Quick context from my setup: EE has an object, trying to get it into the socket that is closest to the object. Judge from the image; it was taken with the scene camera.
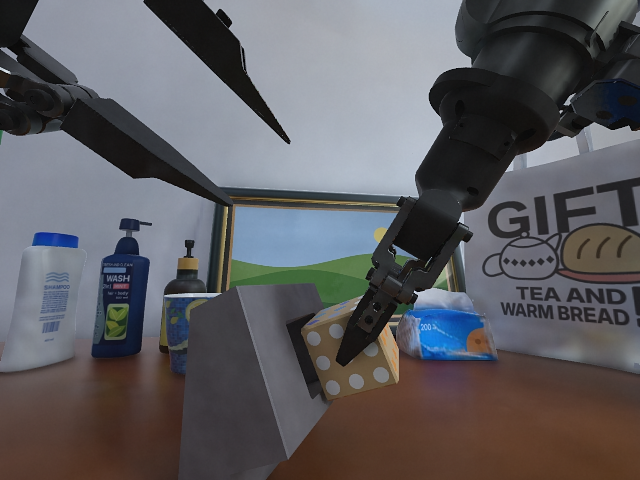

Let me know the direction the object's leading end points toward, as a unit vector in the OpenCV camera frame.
[-0.88, 0.39, 0.27]

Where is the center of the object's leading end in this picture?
(322, 350)

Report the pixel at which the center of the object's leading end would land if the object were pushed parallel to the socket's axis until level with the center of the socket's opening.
(319, 351)

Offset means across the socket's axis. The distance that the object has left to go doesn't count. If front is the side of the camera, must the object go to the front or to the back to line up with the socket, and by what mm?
To the front, 8 mm.

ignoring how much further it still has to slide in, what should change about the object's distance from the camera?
make it closer

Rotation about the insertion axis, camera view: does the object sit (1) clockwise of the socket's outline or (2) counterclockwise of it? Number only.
2

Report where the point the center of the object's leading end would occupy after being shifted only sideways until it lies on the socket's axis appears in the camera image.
(316, 348)

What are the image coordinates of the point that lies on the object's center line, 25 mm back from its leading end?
(351, 341)

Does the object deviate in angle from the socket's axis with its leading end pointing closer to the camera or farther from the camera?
closer

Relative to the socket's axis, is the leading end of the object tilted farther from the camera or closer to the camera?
closer

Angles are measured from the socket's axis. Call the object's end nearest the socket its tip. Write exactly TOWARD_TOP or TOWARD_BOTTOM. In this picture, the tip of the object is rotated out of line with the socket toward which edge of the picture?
TOWARD_TOP

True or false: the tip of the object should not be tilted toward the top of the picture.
True

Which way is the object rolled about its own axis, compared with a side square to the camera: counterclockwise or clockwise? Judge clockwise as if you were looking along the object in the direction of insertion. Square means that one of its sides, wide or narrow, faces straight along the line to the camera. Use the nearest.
counterclockwise

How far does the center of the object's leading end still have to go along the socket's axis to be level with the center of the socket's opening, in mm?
3 mm

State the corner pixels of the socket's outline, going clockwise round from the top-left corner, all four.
(284, 321), (314, 312), (337, 373), (311, 400)

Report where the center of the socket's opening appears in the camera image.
(313, 349)

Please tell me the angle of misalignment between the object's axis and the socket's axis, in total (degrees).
4
